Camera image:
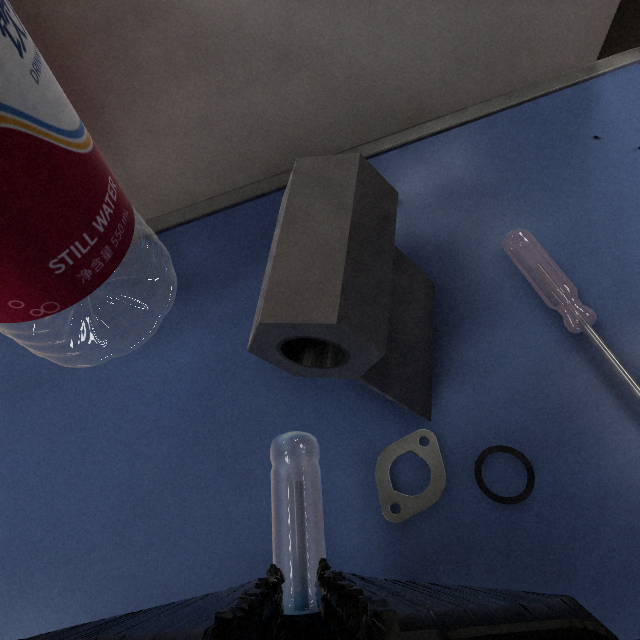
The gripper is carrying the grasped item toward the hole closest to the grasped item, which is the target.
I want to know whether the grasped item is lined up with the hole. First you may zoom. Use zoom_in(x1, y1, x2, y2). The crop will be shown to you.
zoom_in(150, 320, 470, 640)
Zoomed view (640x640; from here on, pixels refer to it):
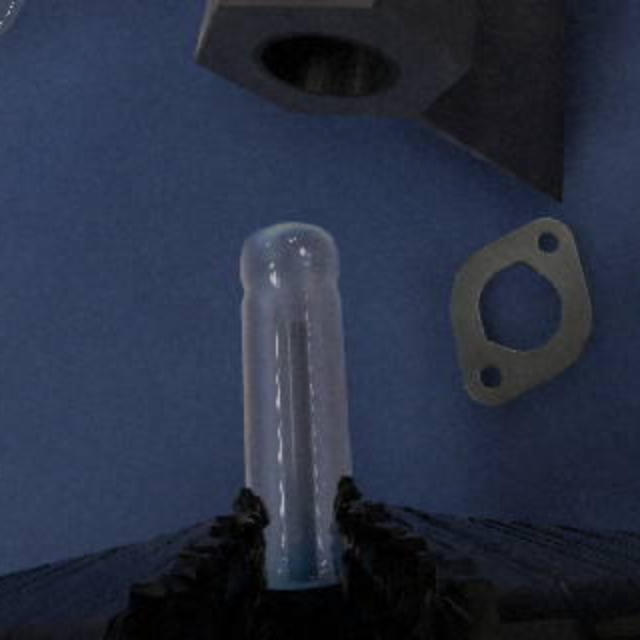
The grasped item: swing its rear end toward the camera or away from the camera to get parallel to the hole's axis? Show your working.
If it were straight, the grasped item would be seen about 75° from end-on
It's seen about 81° from end-on
Its rear end leans 81 - 75 = 6° away from the camera, so its leading end points toward the camera
=> Toward
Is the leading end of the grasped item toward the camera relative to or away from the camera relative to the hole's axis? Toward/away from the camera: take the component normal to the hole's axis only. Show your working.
Leading end at (288, 223), hole at (326, 67)
Gap along the axis ≈ 18.9 mm
Pushed straight in, it lands at (310, 88)
Its miss has a component of 23.8 px away from the camera
Scale that way ≈ 3.07 px/mm
Offset = 23.8 / 3.07 = 7.8 mm
=> Away
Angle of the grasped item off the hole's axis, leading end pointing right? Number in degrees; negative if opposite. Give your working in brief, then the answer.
Leading end at (288, 223)
30 mm back along its center line: (299, 486)
If it were straight, that would be at (244, 485)
The difference has a component of 55.0 px right
At about 8.78 px/mm, that's 55.0 / 8.78 = 6.3 mm
Its rear end leans asin(6.3 / 30) = 12° that way, so its leading end points left
=> -12
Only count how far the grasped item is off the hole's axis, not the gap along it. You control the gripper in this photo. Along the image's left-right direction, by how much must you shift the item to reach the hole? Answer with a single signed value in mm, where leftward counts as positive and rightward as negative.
-1.6 mm
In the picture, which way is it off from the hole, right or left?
left
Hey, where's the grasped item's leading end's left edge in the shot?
(248, 225)
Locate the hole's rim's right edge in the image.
(391, 77)
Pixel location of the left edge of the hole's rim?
(261, 56)
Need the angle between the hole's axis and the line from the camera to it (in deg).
65
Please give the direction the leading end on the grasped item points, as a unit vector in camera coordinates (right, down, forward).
[-0.06, -0.93, 0.37]
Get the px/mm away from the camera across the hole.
3.2
